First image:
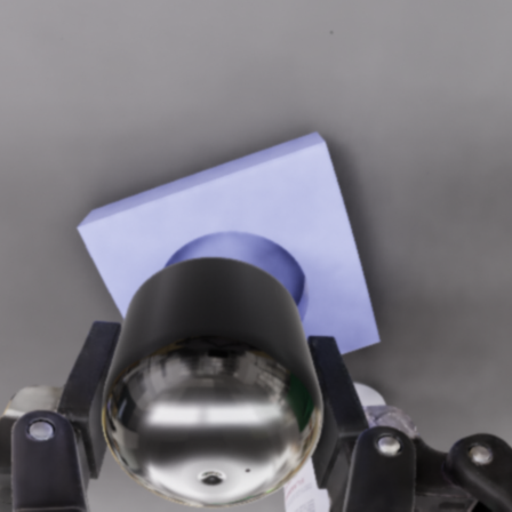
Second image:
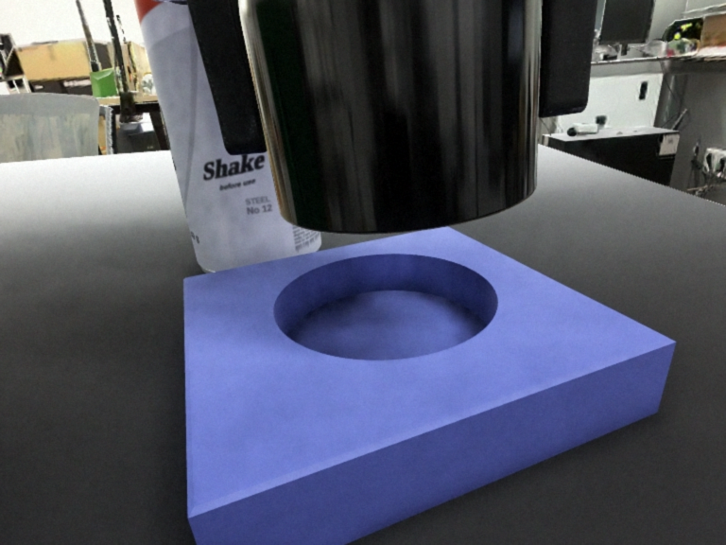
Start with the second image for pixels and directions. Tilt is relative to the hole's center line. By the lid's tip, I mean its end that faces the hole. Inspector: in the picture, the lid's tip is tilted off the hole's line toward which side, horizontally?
Right
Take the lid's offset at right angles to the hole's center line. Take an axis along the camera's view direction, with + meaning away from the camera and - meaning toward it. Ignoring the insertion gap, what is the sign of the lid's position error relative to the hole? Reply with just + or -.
-
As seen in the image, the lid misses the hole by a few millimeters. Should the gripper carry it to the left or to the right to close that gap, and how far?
To the left, 6 mm
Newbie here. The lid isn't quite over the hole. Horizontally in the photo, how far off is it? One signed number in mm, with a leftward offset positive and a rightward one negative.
-6 mm
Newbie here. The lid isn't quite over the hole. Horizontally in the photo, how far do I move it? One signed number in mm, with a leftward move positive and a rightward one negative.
+6 mm
